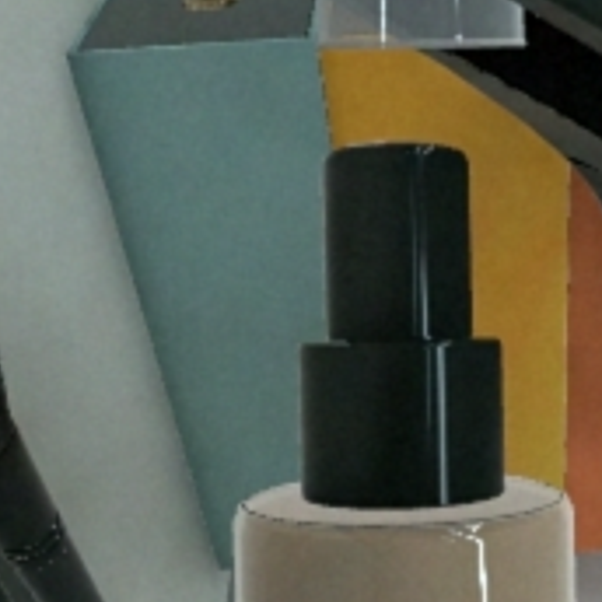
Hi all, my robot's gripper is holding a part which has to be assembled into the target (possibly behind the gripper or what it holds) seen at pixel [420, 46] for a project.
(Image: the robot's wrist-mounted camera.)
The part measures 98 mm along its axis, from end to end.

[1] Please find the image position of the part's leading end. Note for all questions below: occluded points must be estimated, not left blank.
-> (394, 151)
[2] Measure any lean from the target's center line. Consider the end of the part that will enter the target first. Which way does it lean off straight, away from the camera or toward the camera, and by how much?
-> Away from the camera, 14°
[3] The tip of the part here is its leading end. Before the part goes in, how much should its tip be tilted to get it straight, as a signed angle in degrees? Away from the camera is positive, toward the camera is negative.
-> -14°
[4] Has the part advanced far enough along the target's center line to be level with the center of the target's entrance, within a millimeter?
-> No
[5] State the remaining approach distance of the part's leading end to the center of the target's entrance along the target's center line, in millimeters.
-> 11 mm
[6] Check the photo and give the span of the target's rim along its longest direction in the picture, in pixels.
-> 201 px
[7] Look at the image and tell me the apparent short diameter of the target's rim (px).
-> 2 px
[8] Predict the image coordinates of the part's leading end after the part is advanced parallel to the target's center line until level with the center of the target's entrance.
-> (392, 46)
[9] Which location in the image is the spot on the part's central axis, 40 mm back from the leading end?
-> (404, 515)
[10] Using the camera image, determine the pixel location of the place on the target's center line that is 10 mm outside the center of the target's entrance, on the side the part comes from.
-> (422, 141)
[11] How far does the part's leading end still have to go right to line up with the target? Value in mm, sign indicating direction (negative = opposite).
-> 3
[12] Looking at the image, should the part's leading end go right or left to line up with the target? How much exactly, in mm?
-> Right, 3 mm
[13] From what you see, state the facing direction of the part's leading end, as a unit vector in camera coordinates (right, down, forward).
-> [-0.02, -1.00, -0.04]
